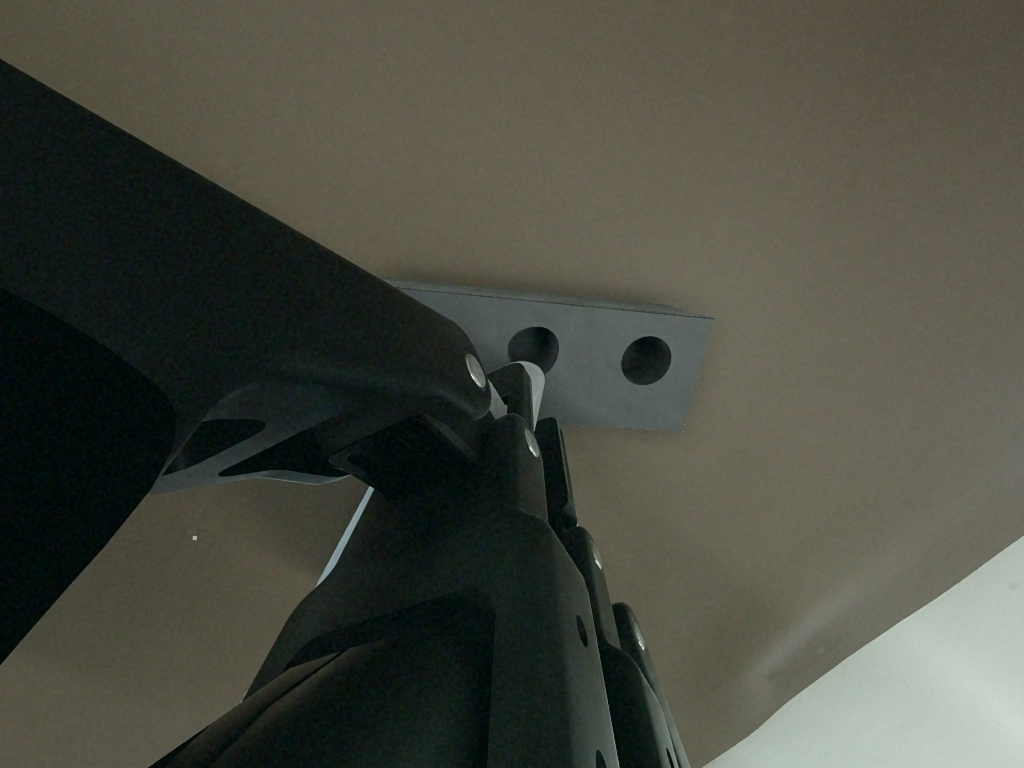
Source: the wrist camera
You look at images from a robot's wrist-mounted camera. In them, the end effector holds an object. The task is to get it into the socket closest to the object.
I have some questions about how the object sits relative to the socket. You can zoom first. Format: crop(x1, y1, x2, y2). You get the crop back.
crop(390, 300, 580, 490)
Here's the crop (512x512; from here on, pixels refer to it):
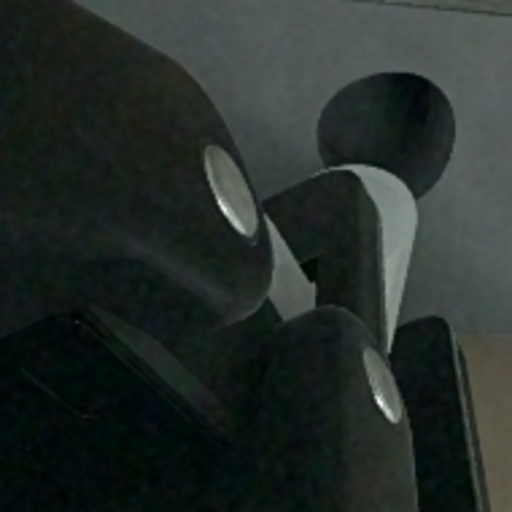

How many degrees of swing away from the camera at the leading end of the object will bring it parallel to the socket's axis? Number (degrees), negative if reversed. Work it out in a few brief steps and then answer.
Leading end at [355, 219]
10 mm back along its center line: [344, 259]
If it were straight, that would be at [363, 247]
The difference has a component of 6.5 px further from the camera
At about 7.96 px/mm, that's 6.5 / 7.96 = 0.8 mm
Its back end leans asin(0.8 / 10) = 5° that way, so its leading end points nearer to the camera
Answer: 5

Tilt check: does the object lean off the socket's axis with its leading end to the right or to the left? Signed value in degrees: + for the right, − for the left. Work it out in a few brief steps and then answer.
Leading end at [355, 219]
10 mm back along its center line: [344, 259]
If it were straight, that would be at [363, 247]
The difference has a component of 22.1 px to the left
At about 8.54 px/mm, that's 22.1 / 8.54 = 2.6 mm
Its back end leans asin(2.6 / 10) = 15° that way, so its leading end points to the right
Answer: 15

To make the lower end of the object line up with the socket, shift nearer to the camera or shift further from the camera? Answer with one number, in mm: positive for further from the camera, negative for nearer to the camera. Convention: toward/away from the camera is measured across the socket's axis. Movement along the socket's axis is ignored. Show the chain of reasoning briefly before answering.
Leading end at [355, 219], socket at [387, 139]
Gap along the axis ≈ 3.4 mm
Pushed straight in, it lands at [353, 210]
Its miss has a component of 56.1 px further from the camera
Scale that way ≈ 7.45 px/mm
Offset = 56.1 / 7.45 = 7.5 mm
Answer: -7.5

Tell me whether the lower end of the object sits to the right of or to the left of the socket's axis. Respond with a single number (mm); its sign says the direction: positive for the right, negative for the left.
-7.1

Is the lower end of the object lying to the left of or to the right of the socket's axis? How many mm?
left, 7.1 mm

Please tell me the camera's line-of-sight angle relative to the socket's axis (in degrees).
16 degrees

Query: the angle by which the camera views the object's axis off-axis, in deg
29 degrees

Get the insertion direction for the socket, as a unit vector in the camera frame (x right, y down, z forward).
[-0.06, -0.33, 0.94]

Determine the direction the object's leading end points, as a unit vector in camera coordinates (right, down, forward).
[0.16, -0.48, 0.86]

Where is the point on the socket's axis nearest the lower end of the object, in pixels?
[390, 146]
